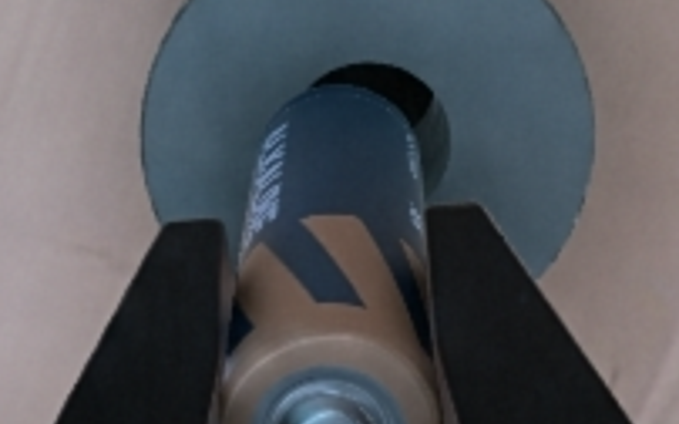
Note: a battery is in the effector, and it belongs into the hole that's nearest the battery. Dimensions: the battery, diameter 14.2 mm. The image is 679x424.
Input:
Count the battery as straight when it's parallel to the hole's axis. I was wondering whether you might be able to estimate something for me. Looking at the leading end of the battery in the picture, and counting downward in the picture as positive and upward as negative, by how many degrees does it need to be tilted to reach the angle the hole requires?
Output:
+5°
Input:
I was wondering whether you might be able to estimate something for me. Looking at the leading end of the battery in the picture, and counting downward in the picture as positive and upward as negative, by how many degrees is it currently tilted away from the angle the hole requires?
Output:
-5°
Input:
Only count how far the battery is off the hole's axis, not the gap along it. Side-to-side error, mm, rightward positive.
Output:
-3 mm
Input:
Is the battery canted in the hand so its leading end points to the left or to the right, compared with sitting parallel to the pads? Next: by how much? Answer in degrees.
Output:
0°
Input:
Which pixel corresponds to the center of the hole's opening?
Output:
(368, 143)
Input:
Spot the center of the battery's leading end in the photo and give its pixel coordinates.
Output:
(338, 159)
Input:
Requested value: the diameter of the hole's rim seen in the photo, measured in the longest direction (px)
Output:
166 px
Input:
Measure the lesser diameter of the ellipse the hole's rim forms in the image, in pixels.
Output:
160 px
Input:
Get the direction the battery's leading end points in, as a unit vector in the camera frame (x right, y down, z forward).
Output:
[-0.03, -0.32, 0.95]
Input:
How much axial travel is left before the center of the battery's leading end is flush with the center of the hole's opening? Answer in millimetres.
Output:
Hard to tell from nearly end-on: probably 0 to 12 mm. A side view would settle it.
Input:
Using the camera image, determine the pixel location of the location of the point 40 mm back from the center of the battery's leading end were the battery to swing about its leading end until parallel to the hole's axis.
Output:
(335, 317)
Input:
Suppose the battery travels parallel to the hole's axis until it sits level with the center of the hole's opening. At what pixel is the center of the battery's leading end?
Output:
(338, 142)
